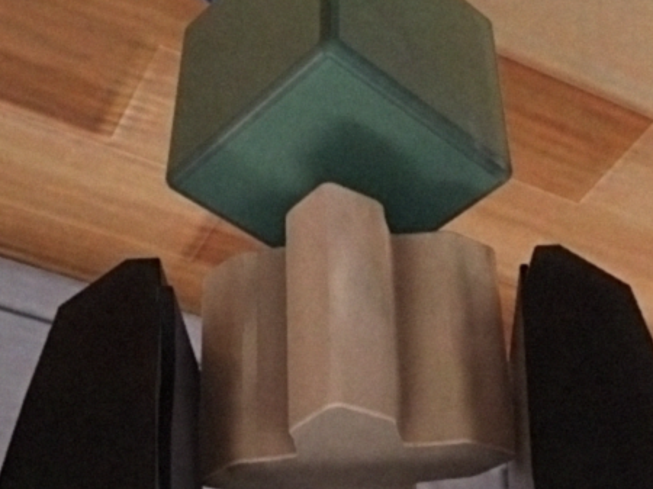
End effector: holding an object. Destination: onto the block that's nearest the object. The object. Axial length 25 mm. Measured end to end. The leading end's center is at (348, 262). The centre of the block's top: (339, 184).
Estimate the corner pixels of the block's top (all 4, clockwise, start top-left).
(159, 190), (328, 42), (519, 179), (348, 299)
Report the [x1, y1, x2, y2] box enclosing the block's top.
[159, 42, 519, 299]
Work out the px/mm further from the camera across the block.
6.1
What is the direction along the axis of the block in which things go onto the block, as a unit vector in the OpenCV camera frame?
[-0.03, -0.74, 0.67]
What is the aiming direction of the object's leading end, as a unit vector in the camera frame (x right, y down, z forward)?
[-0.05, -0.86, 0.52]
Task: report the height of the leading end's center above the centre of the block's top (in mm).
7.4
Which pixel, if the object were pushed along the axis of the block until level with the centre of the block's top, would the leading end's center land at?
(347, 215)
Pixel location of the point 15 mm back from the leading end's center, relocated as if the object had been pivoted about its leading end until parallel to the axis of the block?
(350, 369)
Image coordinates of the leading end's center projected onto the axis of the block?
(340, 232)
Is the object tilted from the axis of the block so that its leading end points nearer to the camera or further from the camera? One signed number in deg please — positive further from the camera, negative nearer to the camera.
-11
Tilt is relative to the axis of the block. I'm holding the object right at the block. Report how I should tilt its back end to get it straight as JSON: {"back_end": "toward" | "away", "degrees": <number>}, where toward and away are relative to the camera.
{"back_end": "toward", "degrees": 11}
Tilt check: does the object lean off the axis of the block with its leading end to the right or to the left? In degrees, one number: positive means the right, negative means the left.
-1
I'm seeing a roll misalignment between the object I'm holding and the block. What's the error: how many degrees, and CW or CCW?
6° CCW
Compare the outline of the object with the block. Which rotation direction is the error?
Counterclockwise
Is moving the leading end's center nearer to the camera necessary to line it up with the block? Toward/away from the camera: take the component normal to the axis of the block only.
Yes
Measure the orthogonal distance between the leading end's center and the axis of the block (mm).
5.2
